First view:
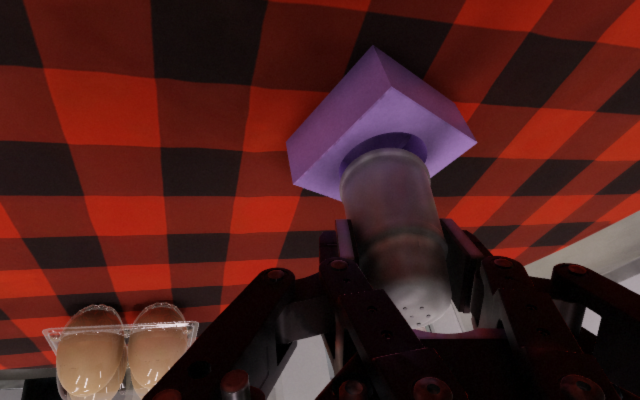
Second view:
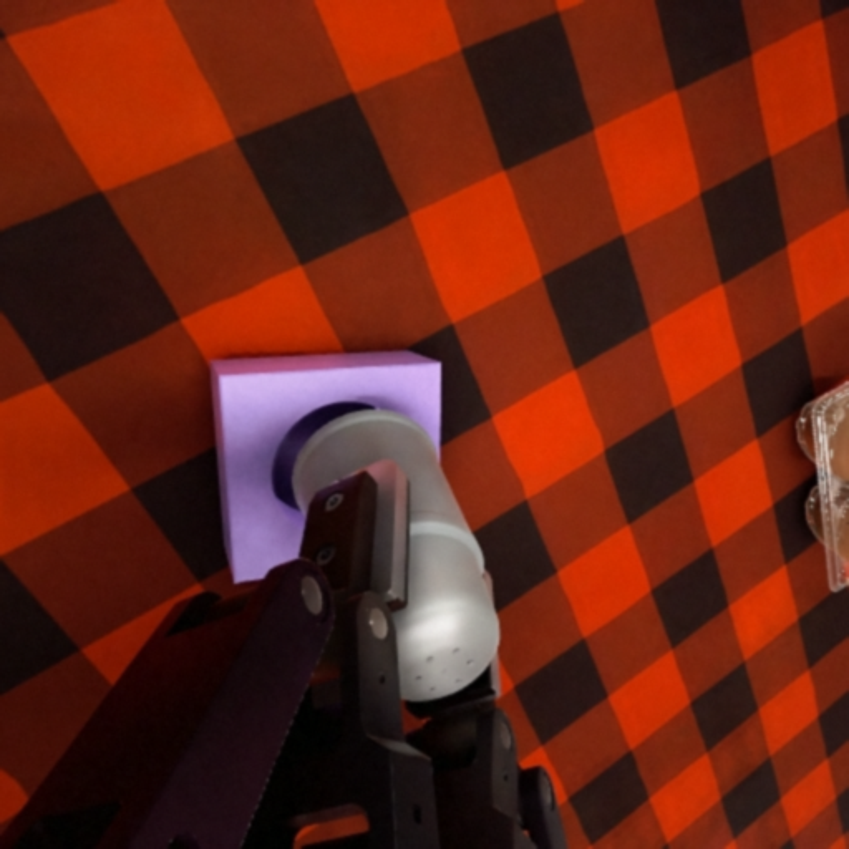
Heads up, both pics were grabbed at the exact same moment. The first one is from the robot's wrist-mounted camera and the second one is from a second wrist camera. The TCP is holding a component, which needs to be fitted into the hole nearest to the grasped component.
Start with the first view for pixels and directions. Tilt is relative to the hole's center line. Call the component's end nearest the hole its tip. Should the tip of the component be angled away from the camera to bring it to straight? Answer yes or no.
no
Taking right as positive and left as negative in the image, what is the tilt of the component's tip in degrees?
4.0°
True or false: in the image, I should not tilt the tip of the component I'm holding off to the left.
False
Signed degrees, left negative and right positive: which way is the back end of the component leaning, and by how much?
-4.0°
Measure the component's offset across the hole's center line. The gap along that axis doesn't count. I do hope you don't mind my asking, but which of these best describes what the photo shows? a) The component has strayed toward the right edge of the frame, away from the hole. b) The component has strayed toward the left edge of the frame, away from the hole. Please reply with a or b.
b
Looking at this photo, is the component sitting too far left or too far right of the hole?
It's sitting too far left.
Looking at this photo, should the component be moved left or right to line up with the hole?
It should be moved right.
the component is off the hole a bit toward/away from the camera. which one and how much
away, 3.8 mm
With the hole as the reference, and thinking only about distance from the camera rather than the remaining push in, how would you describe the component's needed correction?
Closer to the camera
